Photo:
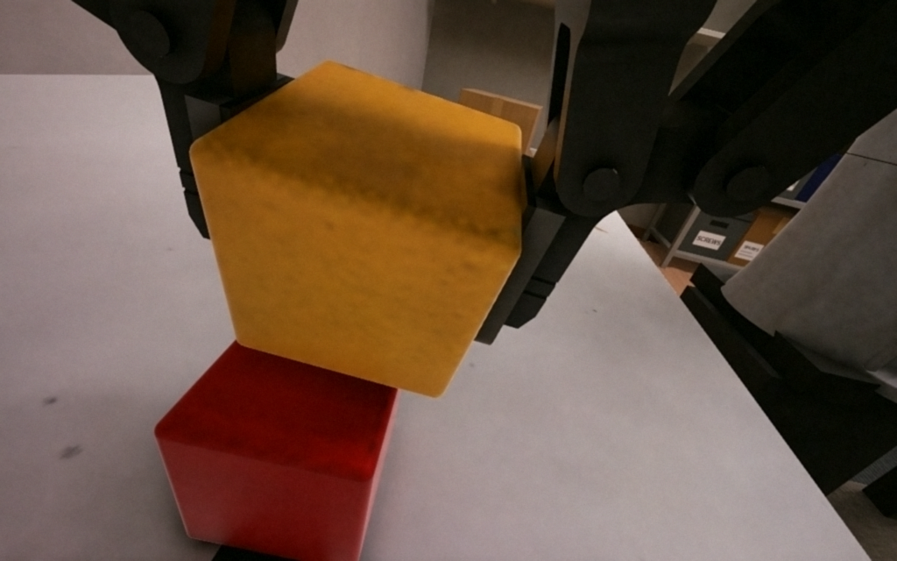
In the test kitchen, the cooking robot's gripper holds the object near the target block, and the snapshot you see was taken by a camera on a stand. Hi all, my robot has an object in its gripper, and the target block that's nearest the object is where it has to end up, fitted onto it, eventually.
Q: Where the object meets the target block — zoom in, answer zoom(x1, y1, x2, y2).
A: zoom(30, 1, 590, 561)
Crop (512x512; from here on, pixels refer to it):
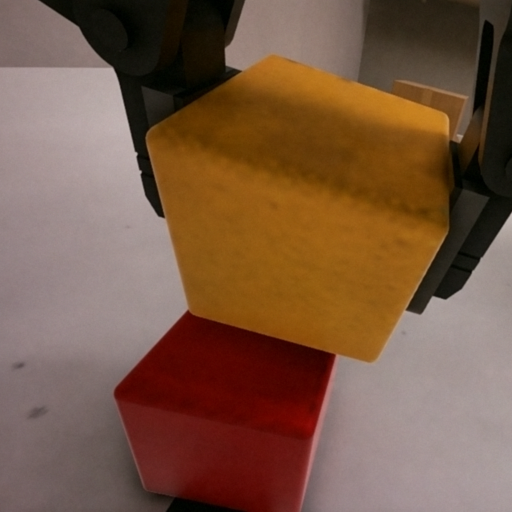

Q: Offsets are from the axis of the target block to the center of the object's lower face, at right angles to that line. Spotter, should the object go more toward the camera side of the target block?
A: Yes

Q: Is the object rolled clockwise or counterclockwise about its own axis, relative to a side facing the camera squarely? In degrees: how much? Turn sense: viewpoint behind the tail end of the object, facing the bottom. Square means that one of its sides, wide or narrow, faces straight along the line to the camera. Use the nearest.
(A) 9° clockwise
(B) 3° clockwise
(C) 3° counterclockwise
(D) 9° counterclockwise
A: A

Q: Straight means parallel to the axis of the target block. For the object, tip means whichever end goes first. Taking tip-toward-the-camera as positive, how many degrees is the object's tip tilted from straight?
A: -14 degrees

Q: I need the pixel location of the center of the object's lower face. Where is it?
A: [311, 273]

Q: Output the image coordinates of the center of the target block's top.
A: [255, 337]

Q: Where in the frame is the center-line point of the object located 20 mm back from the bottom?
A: [320, 222]

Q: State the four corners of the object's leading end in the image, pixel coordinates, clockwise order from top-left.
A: [265, 204], [396, 244], [375, 367], [186, 316]

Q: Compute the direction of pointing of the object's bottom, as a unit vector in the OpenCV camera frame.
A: [-0.26, 0.68, 0.69]

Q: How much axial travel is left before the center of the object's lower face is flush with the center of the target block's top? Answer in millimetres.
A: 16.7 mm

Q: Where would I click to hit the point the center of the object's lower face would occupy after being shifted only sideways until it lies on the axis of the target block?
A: [256, 291]

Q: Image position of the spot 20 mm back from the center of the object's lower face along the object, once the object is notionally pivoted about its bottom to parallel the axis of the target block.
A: [319, 211]

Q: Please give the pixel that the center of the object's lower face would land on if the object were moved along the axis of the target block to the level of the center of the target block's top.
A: [306, 315]

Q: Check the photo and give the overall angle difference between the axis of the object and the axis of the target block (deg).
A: 14
